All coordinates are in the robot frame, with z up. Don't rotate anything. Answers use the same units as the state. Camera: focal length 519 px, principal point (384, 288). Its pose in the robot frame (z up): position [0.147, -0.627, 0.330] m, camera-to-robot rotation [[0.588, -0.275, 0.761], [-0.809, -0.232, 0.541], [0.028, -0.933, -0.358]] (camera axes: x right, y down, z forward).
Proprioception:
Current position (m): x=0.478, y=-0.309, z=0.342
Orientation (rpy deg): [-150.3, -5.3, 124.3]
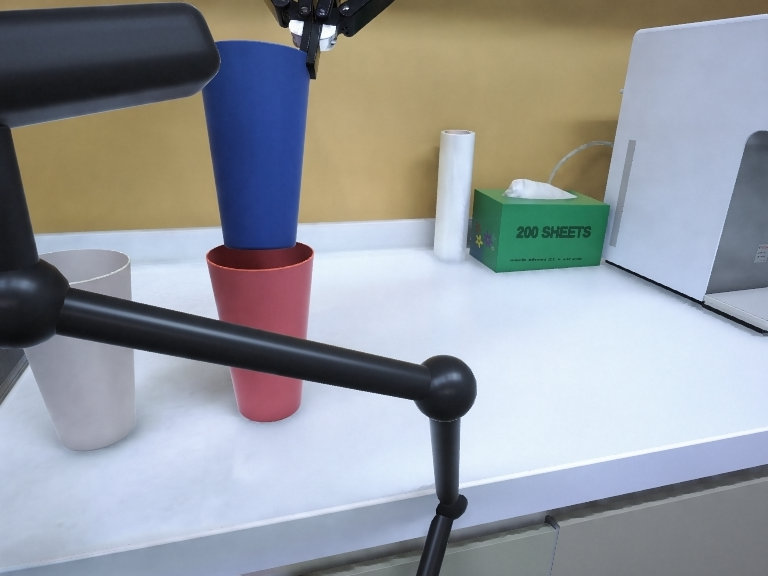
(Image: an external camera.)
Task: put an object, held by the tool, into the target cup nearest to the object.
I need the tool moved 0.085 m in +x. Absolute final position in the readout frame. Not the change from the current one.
x=0.563, y=-0.309, z=0.342
